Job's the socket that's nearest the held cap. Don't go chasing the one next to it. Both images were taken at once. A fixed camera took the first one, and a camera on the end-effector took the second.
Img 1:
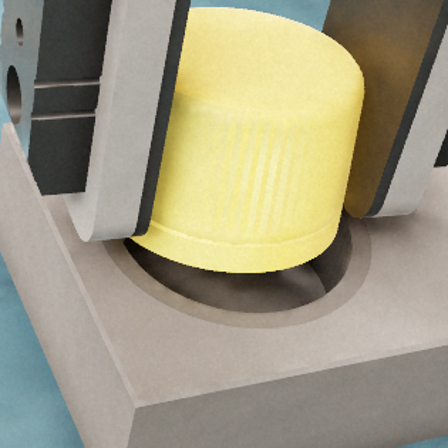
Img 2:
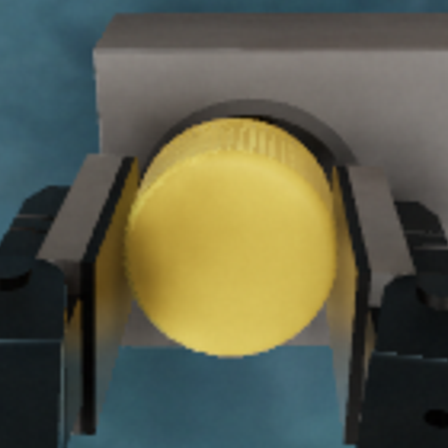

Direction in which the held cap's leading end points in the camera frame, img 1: [-0.14, 0.80, 0.59]
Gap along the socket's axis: 3 mm
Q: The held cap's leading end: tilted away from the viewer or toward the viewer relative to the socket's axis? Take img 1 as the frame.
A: Toward
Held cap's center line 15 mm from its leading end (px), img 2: (231, 245)
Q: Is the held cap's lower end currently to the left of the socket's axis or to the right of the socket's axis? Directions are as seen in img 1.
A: Left
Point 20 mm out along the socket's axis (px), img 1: (267, 99)
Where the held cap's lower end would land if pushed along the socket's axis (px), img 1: (216, 226)
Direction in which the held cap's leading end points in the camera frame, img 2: [-0.01, -0.15, 0.99]
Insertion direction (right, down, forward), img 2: [0.02, -0.32, 0.95]
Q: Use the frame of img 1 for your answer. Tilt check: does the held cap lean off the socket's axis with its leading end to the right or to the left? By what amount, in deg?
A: 4 degrees right
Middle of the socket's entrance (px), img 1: (235, 226)
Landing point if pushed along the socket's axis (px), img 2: (236, 204)
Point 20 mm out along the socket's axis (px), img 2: (246, 272)
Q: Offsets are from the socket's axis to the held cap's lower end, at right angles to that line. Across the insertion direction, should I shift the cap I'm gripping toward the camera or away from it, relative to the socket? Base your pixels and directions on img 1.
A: I should shift it away from the camera.
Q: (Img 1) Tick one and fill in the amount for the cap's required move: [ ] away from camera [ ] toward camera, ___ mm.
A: Away from camera, 1 mm
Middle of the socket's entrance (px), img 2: (252, 208)
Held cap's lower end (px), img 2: (235, 214)
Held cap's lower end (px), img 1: (221, 205)
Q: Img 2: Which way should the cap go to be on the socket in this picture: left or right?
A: right
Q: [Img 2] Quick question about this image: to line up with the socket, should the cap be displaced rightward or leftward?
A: It should be displaced rightward.
